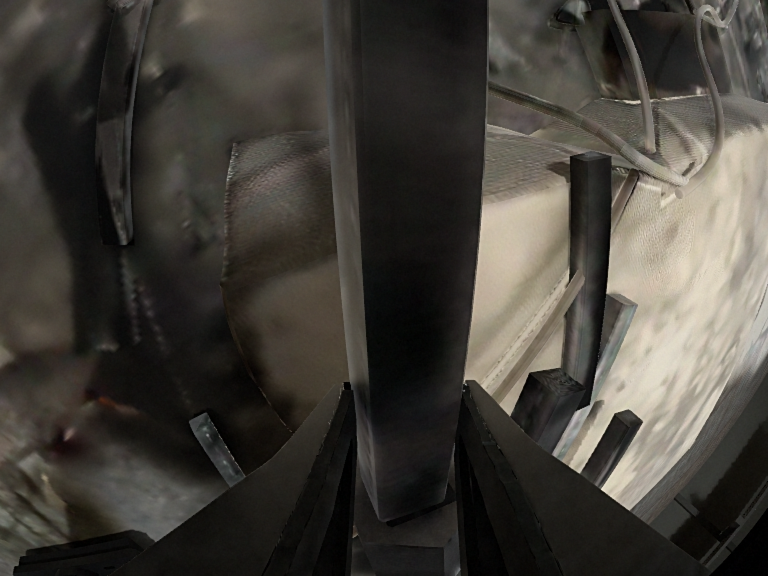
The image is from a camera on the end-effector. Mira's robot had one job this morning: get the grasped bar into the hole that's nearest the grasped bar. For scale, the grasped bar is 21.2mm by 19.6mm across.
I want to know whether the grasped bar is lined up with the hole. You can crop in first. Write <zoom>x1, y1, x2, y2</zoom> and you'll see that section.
<zoom>250, 266, 560, 576</zoom>
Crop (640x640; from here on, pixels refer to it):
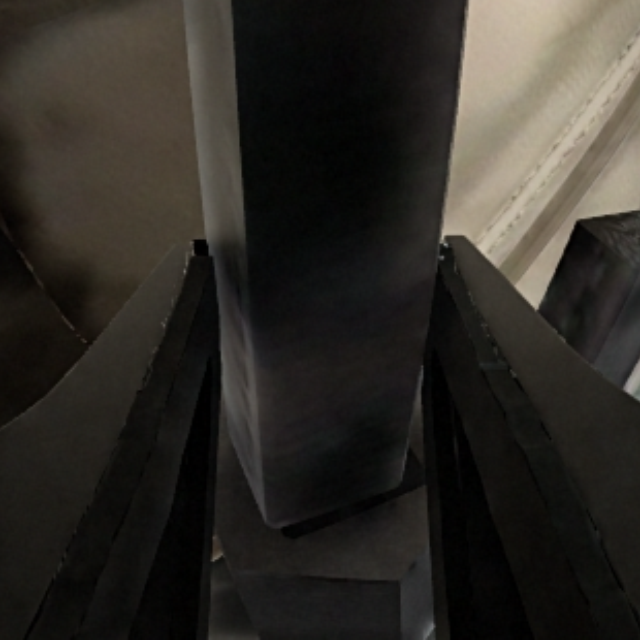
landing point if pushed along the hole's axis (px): (314, 462)
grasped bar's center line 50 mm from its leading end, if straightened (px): (269, 212)
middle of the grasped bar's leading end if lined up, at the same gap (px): (331, 453)
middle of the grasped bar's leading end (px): (313, 457)
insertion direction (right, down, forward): [0.13, 0.87, 0.48]
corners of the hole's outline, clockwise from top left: (238, 434), (371, 384), (432, 481), (286, 542)
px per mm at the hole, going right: 6.6
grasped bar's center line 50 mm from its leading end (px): (316, 217)
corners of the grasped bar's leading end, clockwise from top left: (226, 428), (352, 389), (404, 484), (268, 531)
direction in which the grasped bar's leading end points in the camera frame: [0.02, 0.86, 0.50]
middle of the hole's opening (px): (331, 459)
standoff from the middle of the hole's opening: 1.7 mm
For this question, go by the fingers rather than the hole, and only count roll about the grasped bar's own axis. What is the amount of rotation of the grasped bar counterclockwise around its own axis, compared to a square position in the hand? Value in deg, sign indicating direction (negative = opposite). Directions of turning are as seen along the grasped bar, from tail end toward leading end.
+21.4
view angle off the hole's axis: 32.5°
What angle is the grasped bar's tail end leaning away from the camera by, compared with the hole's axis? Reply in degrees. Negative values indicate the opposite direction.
-2.0
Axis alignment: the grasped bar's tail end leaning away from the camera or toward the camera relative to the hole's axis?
toward
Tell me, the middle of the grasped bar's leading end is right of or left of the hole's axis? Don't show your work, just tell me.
left
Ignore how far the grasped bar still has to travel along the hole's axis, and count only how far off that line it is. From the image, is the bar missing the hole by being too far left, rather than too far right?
Yes
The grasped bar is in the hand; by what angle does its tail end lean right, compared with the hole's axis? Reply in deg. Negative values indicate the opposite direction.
+5.7
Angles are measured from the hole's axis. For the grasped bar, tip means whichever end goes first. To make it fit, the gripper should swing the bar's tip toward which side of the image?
Right
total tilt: 6.0°
